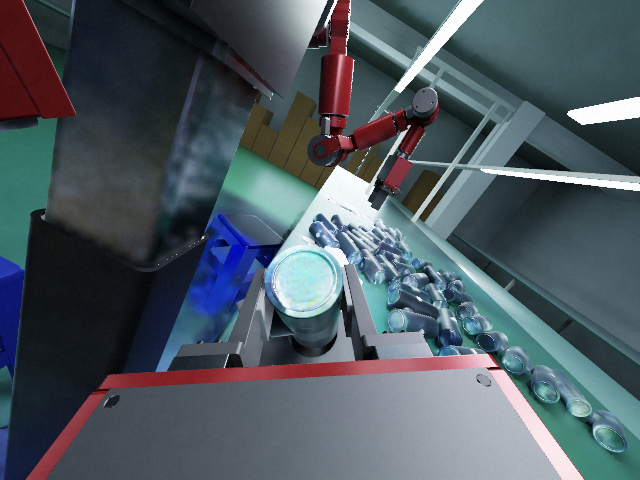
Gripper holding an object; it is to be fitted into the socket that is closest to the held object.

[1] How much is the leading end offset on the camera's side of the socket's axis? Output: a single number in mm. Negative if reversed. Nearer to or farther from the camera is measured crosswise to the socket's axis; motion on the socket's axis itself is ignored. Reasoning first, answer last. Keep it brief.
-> Leading end at (314, 322), socket at (312, 330)
Gap along the axis ≈ 3.1 mm
Pushed straight in, it lands at (314, 323)
Its miss has a component of 5.9 px away from the camera
Scale that way ≈ 1.03 px/mm
Offset = 5.9 / 1.03 = 5.7 mm
Answer: -5.7

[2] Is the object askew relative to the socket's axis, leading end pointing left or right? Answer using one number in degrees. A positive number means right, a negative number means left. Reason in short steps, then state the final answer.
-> Leading end at (314, 322)
50 mm back along its center line: (310, 307)
If it were straight, that would be at (309, 303)
The difference has a component of 0.0 px right
At about 1.25 px/mm, that's 0.0 / 1.25 = 0.0 mm
Its rear end leans asin(0.0 / 50) = 0° that way
Answer: 0

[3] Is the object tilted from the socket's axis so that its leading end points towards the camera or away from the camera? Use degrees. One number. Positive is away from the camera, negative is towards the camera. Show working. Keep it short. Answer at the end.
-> If it were straight, the object would be seen about 17° from end-on
It's seen about 14° from end-on
Its rear end leans 17 - 14 = 3° towards the camera, so its leading end points away from the camera
Answer: 3
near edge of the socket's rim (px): (319, 356)
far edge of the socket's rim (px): (306, 306)
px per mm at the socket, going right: 1.0
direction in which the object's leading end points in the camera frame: [0.04, 0.53, 0.85]
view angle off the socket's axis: 16°
